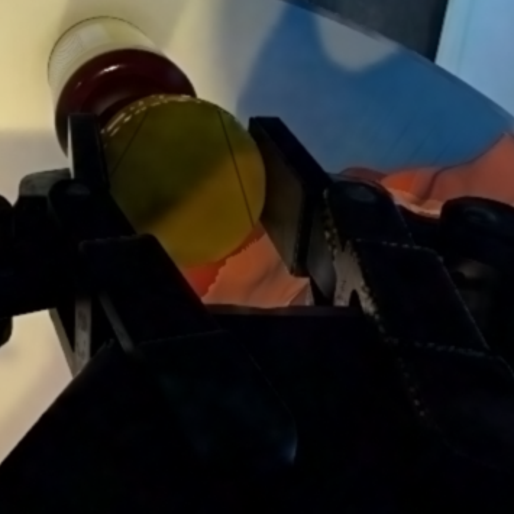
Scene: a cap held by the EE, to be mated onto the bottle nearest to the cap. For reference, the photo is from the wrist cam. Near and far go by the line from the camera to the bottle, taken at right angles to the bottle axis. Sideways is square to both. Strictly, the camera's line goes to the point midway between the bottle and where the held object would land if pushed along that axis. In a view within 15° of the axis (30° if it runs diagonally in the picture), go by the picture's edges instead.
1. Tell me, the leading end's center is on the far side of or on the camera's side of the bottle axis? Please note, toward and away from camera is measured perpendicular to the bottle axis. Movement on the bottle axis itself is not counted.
Camera's side

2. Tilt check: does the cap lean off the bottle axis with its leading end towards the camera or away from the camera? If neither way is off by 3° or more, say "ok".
Away

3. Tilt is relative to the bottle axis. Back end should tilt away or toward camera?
away
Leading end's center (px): [168, 171]
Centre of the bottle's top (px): [141, 147]
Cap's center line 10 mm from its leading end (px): [176, 180]
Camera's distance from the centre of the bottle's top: 20.1 cm
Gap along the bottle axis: 29.2 mm
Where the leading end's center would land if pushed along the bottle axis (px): [147, 134]
